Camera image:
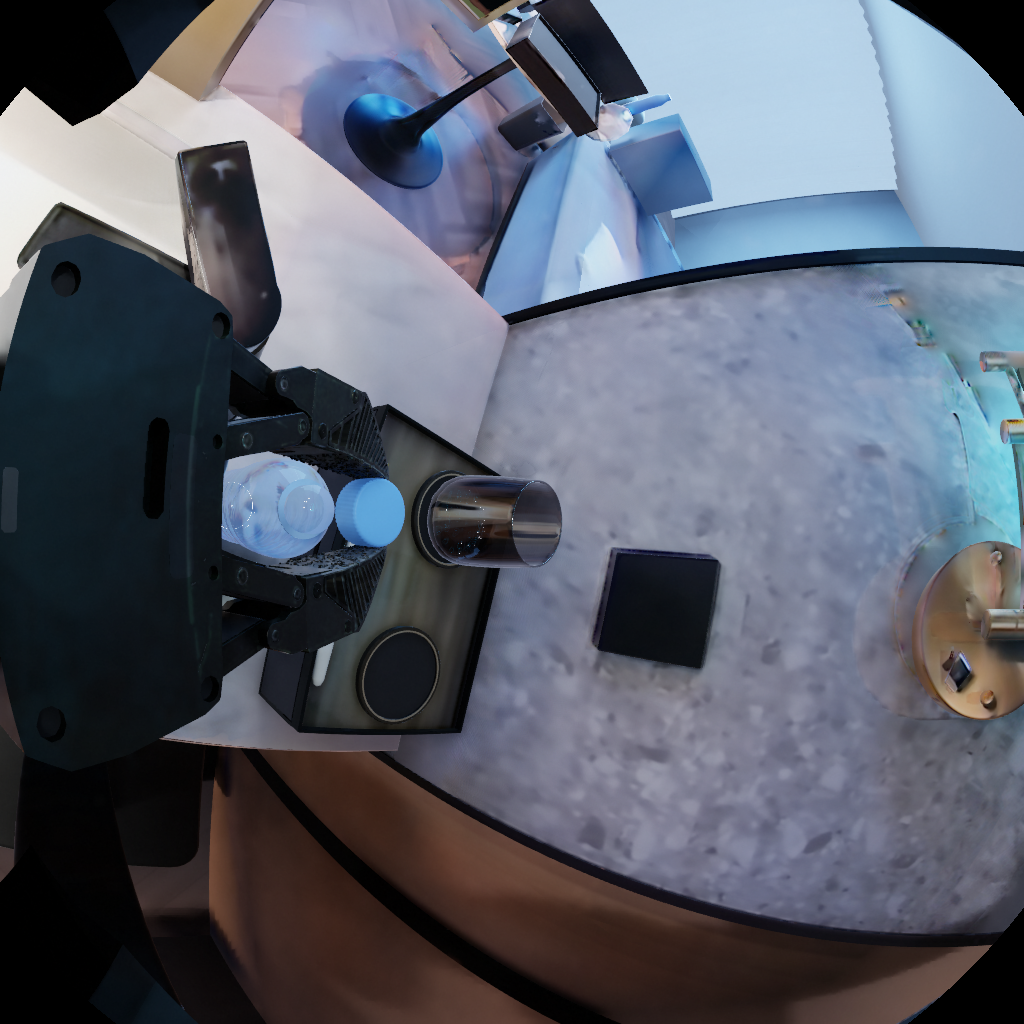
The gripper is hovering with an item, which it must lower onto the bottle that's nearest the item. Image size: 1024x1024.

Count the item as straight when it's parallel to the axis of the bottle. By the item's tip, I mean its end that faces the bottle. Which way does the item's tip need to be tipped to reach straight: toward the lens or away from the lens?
Away from the lens, by 6°.
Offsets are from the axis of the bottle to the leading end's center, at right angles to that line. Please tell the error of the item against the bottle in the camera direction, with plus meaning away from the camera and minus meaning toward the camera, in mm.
+7 mm
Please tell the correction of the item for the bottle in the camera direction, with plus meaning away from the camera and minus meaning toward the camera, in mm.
-7 mm
